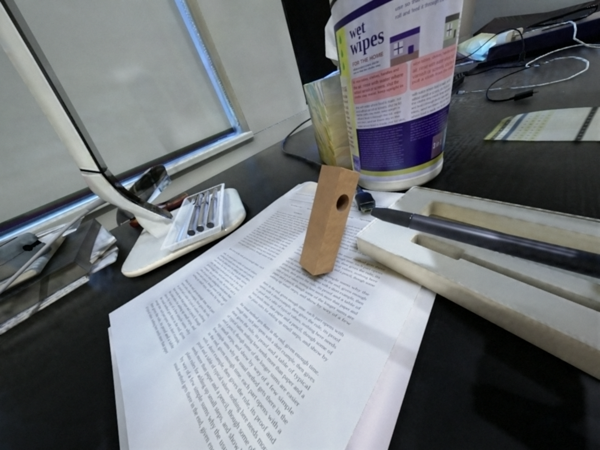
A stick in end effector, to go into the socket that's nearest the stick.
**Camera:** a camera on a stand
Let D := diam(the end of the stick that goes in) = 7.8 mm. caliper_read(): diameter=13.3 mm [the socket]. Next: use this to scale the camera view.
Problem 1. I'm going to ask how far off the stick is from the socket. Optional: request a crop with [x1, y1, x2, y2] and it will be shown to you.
[270, 120, 410, 260]
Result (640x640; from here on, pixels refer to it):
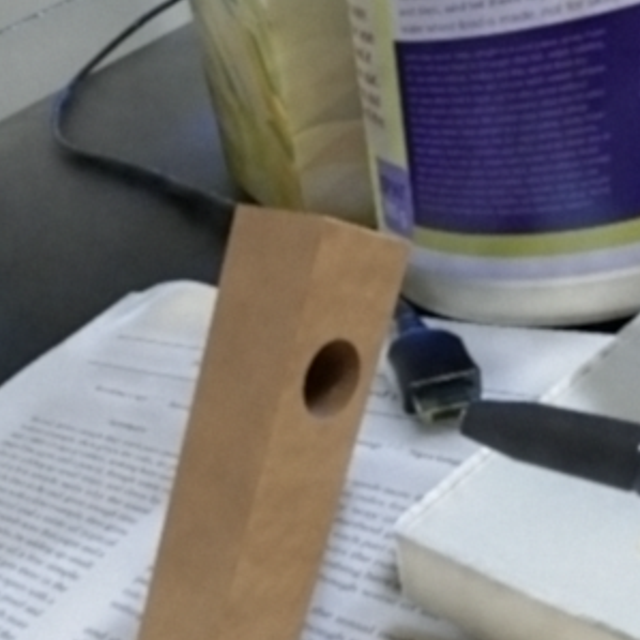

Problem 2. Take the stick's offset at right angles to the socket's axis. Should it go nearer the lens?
No

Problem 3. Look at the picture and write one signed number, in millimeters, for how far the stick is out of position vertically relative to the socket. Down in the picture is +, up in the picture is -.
-0.6 mm

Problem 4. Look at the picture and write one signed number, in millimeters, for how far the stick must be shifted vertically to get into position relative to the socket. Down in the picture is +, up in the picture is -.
+0.6 mm

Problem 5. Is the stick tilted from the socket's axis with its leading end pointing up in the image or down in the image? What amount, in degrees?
Down, 3.8°

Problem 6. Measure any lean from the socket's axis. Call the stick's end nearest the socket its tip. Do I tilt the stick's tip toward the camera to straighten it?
No.

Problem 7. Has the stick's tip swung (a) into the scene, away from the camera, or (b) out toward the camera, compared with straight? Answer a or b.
b
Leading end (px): (460,415)
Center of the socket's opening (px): (332,379)
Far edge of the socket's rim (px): (356,387)
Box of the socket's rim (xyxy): [302, 338, 360, 419]
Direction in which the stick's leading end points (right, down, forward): [-0.76, -0.28, 0.58]
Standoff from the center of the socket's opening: 2.98 cm
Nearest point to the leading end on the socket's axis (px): (497,432)
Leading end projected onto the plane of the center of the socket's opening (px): (293,363)
